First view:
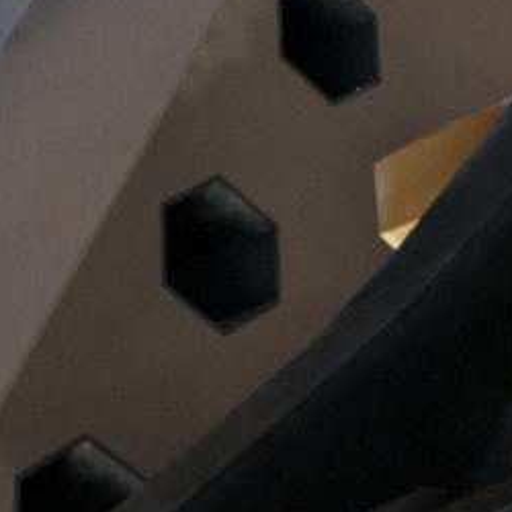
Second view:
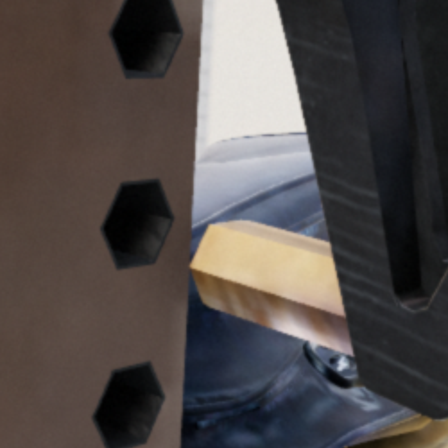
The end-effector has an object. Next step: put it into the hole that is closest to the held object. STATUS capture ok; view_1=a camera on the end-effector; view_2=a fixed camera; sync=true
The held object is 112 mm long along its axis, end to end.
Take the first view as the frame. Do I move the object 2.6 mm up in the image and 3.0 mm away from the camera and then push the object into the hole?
Not yet. That move goes the wrong way. Move the object 2.6 mm up in the image and 3.0 mm toward the camera. Then slide it straight in.
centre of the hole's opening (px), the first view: (221, 254)
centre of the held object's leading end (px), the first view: (415, 212)
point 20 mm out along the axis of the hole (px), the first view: (397, 182)
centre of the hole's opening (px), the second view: (138, 223)
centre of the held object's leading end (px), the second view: (216, 259)
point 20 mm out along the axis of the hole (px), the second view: (253, 251)
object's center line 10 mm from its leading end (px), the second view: (280, 278)
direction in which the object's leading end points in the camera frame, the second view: [-0.73, -0.16, 0.66]
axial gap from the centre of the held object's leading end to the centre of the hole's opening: 17.7 mm
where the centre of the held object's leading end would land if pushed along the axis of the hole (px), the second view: (115, 234)
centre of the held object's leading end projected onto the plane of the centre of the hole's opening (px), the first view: (260, 273)
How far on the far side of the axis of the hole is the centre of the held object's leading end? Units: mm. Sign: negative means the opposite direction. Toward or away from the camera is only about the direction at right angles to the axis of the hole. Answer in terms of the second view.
-3.4
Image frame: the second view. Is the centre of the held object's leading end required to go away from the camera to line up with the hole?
yes
